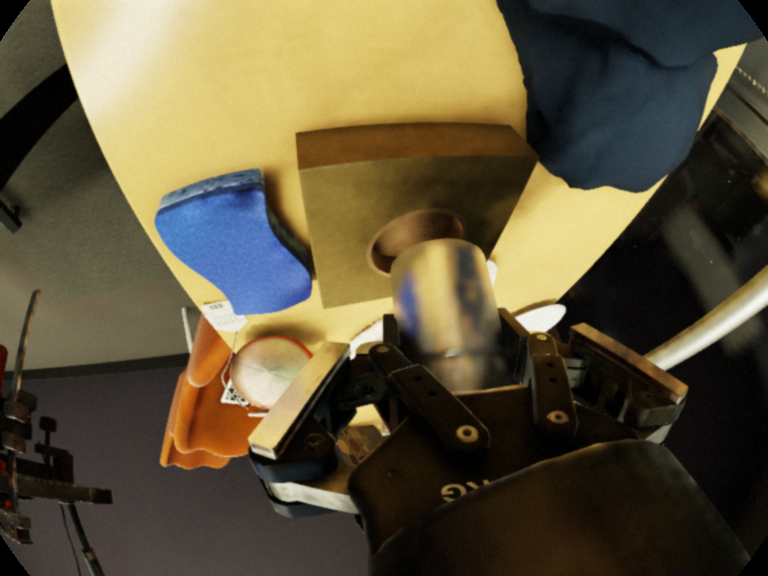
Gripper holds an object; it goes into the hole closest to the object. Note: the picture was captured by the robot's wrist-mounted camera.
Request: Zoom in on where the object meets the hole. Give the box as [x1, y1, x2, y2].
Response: [220, 150, 530, 460]
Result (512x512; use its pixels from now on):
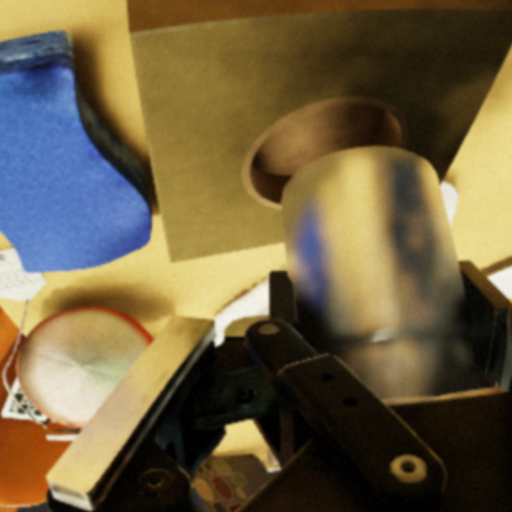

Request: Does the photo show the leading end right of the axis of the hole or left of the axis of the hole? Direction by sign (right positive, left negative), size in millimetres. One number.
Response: +7.0

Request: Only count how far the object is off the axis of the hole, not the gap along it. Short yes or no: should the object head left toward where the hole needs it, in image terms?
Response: Yes

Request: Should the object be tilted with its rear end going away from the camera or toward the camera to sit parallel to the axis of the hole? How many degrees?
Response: toward, 5°

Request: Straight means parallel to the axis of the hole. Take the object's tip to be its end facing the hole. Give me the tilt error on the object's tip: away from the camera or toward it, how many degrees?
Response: Toward the camera, 5°

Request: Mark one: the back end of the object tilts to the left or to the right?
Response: left
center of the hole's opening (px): [327, 159]
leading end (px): [357, 180]
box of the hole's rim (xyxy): [249, 102, 401, 206]
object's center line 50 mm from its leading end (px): [380, 326]
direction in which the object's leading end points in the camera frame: [-0.08, -0.92, 0.38]
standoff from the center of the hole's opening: 12.2 mm
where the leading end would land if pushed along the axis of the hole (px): [346, 153]
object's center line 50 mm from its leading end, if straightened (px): [411, 314]
